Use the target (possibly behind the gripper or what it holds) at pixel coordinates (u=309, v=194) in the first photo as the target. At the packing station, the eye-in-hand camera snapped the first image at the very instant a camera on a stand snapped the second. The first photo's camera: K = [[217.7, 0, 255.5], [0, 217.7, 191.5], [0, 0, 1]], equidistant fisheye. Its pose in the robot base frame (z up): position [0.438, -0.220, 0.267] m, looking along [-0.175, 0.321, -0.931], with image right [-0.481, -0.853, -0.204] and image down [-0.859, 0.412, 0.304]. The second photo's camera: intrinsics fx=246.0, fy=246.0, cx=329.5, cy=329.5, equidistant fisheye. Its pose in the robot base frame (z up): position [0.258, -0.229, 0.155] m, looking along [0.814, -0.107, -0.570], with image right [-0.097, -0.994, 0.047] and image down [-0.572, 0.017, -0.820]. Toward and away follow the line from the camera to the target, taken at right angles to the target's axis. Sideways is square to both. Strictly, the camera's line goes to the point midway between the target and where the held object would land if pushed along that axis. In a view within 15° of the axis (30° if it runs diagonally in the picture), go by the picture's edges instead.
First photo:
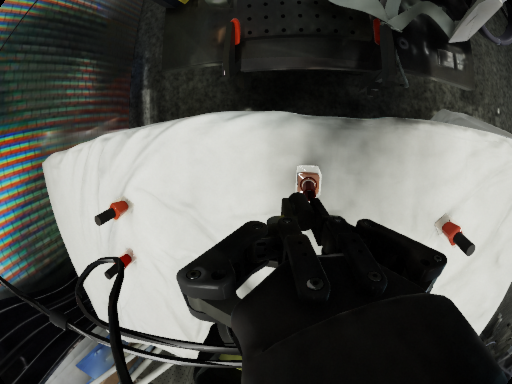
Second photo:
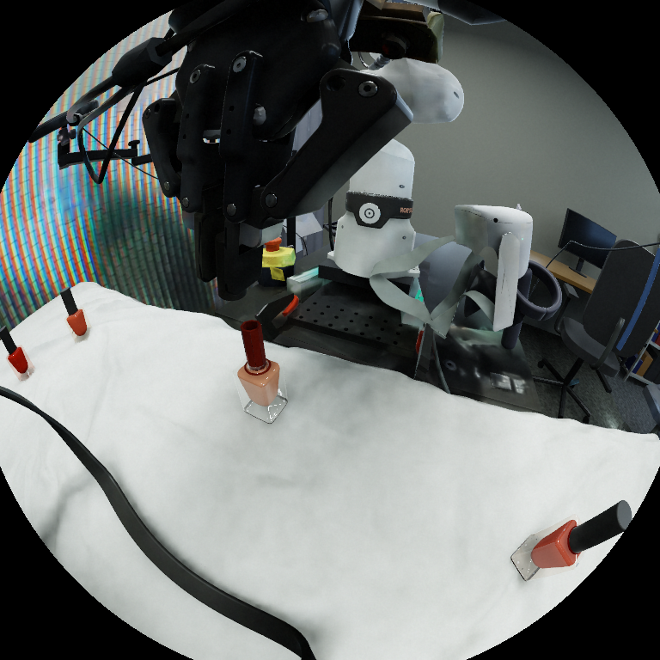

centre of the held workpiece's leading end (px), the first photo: [297, 201]
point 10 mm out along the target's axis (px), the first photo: [309, 198]
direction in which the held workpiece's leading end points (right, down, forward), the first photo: [0.01, -0.36, 0.93]
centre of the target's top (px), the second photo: [250, 325]
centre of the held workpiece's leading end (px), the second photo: [232, 292]
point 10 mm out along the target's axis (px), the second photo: [248, 310]
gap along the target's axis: 19.4 mm
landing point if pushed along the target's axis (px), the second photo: [237, 320]
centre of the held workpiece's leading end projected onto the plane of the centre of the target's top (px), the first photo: [297, 194]

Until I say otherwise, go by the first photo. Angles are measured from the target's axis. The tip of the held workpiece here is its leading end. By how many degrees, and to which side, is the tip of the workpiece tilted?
11° to the left

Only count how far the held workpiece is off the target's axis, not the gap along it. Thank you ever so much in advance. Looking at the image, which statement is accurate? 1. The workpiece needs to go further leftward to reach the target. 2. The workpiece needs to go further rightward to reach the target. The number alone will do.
2

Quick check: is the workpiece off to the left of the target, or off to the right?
It's off to the left.

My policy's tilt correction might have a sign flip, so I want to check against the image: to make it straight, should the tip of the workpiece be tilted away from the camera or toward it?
The tip should be tilted away from the camera.

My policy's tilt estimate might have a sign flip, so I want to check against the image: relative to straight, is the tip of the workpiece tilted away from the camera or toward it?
The tip is tilted toward the camera.
